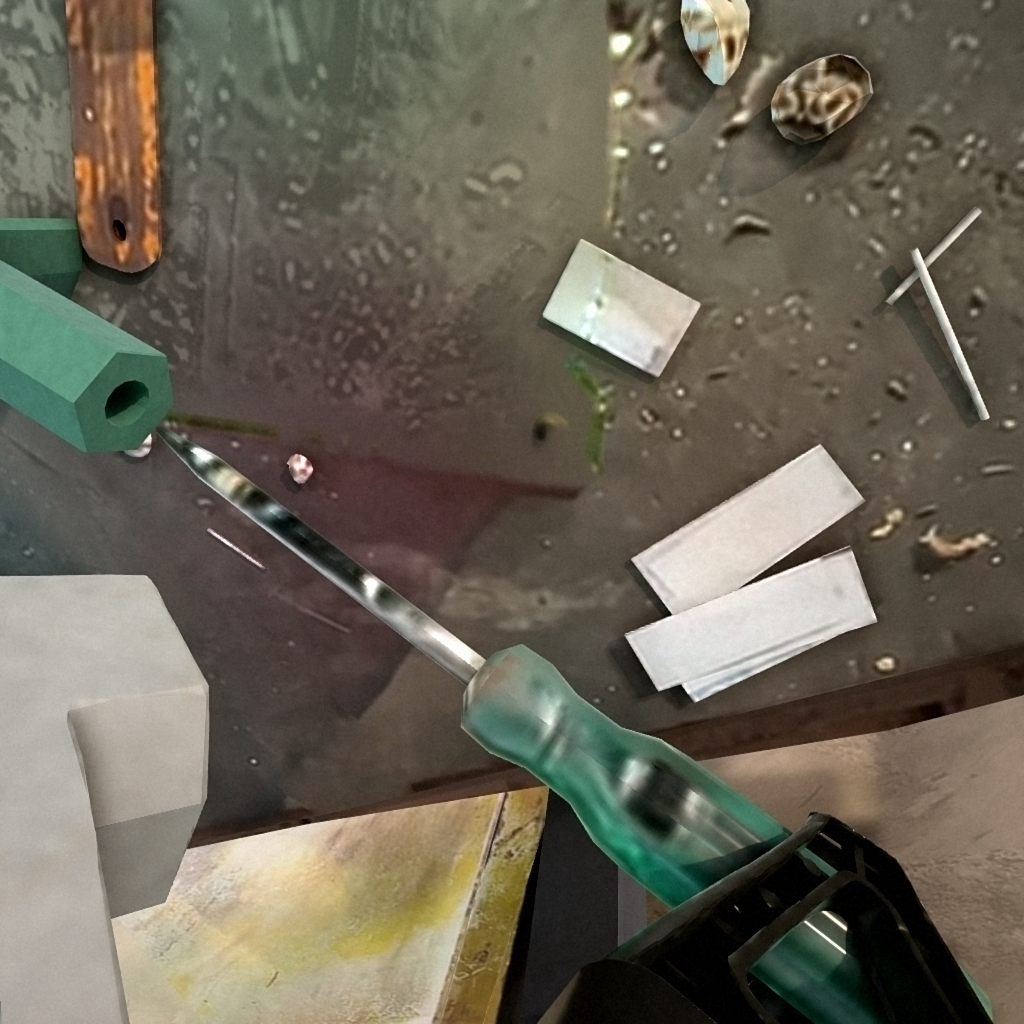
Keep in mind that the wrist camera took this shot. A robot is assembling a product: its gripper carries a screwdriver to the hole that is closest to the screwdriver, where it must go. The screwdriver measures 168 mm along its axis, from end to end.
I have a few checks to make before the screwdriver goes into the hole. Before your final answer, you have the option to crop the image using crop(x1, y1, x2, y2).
crop(30, 330, 270, 570)
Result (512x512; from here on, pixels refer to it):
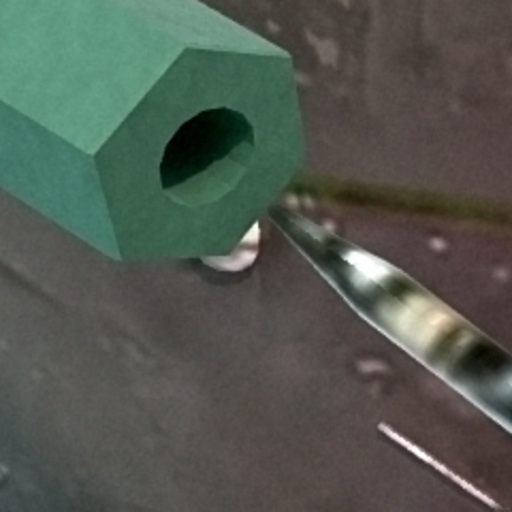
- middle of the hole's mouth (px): (208, 157)
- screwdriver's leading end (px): (275, 212)
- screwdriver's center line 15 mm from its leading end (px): (387, 298)
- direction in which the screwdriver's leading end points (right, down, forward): [-0.80, -0.55, 0.26]
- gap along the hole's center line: 1.1 mm
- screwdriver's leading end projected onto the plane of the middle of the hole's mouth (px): (266, 206)

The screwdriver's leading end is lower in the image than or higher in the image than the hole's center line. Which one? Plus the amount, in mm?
1.0 mm lower

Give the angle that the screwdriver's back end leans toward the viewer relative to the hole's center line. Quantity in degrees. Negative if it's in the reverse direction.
1

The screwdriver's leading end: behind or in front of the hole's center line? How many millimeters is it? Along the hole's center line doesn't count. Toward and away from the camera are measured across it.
9.6 mm behind

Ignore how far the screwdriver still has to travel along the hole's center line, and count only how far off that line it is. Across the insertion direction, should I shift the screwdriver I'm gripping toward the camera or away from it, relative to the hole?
I should shift it toward the camera.

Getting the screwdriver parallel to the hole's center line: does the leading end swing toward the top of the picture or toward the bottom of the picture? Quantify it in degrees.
5 deg down
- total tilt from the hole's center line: 5 deg
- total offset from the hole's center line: 9.6 mm
